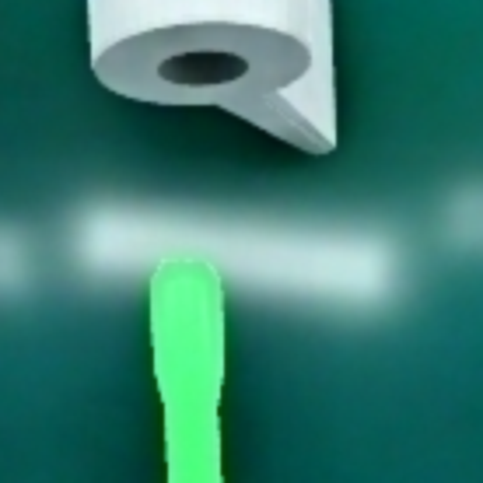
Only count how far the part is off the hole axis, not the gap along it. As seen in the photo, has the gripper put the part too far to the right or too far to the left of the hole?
It has put it too far to the left.
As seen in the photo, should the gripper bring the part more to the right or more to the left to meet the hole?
It should bring it more to the right.
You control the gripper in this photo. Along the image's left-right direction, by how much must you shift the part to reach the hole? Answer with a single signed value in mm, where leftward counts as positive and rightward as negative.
-3.0 mm
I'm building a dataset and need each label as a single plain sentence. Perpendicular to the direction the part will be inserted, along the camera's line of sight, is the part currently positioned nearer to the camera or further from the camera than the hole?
It is positioned further from the camera.
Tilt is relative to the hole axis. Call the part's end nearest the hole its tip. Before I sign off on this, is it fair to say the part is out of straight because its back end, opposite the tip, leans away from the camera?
Yes
